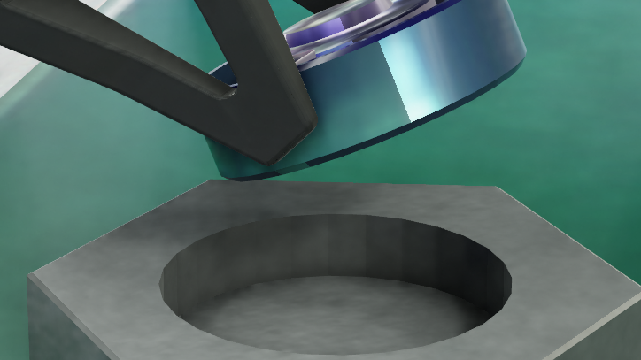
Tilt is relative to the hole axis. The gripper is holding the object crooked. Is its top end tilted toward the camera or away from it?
away

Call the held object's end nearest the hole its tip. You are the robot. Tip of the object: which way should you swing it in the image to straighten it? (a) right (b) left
b

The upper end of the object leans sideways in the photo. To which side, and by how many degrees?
Left, 22°

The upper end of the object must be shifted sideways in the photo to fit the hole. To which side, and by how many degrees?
Right, 22°

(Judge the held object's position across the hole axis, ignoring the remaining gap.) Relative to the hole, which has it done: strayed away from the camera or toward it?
away

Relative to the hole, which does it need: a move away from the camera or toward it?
toward

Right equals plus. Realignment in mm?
-7.7 mm

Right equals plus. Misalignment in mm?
7.7 mm
